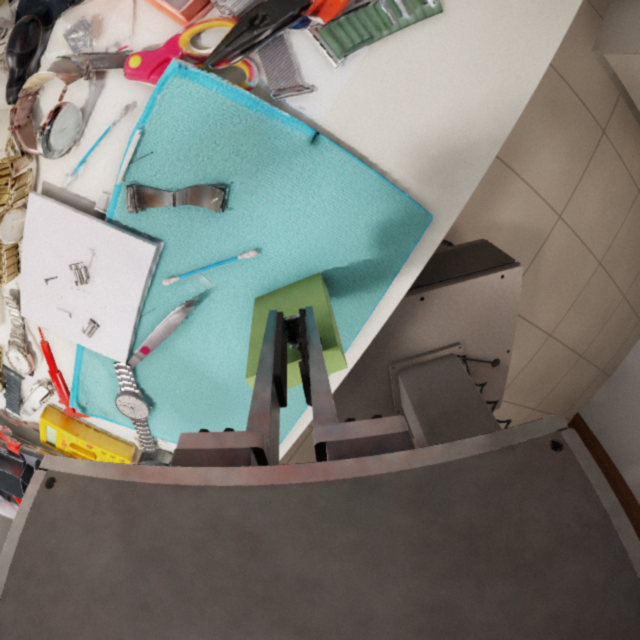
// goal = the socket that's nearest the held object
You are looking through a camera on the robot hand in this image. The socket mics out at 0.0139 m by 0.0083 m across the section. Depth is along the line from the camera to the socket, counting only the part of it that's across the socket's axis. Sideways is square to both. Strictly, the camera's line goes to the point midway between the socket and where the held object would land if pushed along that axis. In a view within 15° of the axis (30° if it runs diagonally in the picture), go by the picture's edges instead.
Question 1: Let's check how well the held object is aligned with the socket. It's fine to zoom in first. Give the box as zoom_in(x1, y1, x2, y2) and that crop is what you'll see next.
zoom_in(240, 300, 340, 400)
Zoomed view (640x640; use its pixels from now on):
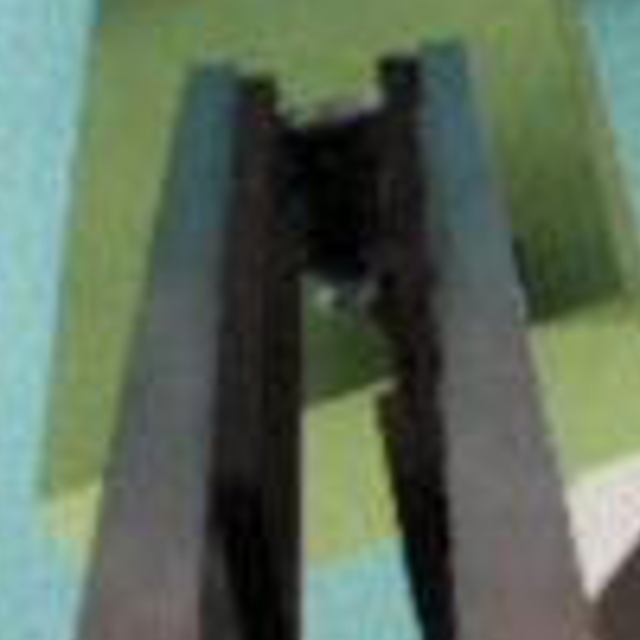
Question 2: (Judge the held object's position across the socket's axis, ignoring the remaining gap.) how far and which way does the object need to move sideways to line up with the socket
5.5 mm right
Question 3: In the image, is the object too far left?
Yes
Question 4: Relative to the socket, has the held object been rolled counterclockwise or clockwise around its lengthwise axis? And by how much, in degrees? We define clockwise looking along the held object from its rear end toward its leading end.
Counterclockwise, 4 degrees
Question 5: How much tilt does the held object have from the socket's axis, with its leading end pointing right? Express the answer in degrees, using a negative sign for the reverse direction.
-10
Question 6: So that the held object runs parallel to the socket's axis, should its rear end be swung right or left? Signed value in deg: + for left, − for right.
10
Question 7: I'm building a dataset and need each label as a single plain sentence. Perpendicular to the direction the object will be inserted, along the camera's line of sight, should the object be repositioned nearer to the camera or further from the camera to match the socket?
It should be repositioned nearer to the camera.
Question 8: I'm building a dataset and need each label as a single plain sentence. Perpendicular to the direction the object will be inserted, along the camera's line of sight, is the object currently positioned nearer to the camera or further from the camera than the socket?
It is positioned further from the camera.
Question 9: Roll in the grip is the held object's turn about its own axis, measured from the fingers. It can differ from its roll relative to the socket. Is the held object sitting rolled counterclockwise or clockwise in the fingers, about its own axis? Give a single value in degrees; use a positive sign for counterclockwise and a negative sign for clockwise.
6
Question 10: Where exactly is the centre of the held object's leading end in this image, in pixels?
(365, 295)
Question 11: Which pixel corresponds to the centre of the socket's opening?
(443, 297)
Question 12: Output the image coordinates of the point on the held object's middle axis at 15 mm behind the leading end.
(321, 148)
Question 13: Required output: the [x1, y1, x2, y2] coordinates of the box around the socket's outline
[361, 237, 524, 344]
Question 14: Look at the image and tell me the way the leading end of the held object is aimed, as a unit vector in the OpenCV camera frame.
[0.19, 0.81, 0.56]
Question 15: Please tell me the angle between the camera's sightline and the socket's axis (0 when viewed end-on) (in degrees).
54 degrees
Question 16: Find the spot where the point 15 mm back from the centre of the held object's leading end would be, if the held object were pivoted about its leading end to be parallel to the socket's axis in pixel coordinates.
(289, 158)
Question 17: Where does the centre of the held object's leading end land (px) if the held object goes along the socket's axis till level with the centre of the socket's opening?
(372, 308)
